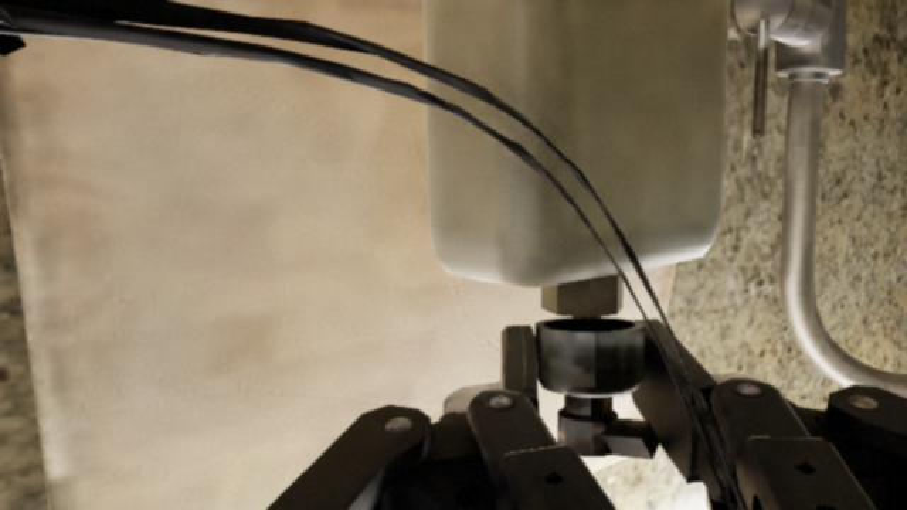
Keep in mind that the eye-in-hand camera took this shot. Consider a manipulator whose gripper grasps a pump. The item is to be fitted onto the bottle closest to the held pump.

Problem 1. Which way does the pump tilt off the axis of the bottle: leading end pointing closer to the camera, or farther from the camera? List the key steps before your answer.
Leading end at (588, 322)
30 mm back along its center line: (587, 445)
If it were straight, that would be at (586, 441)
The difference has a component of 4.8 px closer to the camera
At about 1.81 px/mm, that's 4.8 / 1.81 = 2.7 mm
Its tail end leans asin(2.7 / 30) = 5° that way, so its leading end points farther from the camera
Answer: farther

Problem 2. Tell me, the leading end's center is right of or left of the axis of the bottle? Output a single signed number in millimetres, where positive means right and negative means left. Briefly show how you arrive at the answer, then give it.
Leading end at (588, 322), bottle at (581, 307)
Gap along the axis ≈ 2.1 mm
Pushed straight on, it lands at (589, 313)
Its miss has a component of 7.5 px right
Scale that way ≈ 4.24 px/mm
Offset = 7.5 / 4.24 = 1.8 mm
Answer: 1.8

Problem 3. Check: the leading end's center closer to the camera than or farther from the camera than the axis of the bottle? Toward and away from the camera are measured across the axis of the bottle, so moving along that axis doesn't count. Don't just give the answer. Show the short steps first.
Leading end at (588, 322), bottle at (581, 307)
Gap along the axis ≈ 2.1 mm
Pushed straight on, it lands at (589, 313)
Its miss has a component of 5.6 px closer to the camera
Scale that way ≈ 1.01 px/mm
Offset = 5.6 / 1.01 = 5.5 mm
Answer: closer
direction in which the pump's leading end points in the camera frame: [0.00, -1.00, -0.08]
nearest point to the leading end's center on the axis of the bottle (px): (581, 315)
